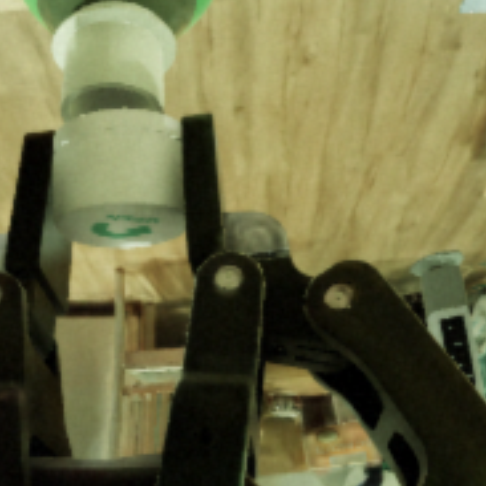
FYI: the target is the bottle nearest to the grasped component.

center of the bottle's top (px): [112, 114]
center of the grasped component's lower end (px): [121, 141]
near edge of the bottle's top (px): [112, 82]
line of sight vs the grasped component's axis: 63°
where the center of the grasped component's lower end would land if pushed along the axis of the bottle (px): [122, 101]
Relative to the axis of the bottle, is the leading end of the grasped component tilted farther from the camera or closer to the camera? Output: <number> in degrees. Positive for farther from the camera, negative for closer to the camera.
-6
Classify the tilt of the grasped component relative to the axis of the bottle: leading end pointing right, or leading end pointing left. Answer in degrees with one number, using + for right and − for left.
-3
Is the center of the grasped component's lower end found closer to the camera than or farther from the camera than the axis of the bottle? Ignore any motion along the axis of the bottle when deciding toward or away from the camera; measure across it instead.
closer
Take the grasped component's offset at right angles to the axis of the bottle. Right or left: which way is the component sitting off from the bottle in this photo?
right
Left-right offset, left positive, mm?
-2.3 mm
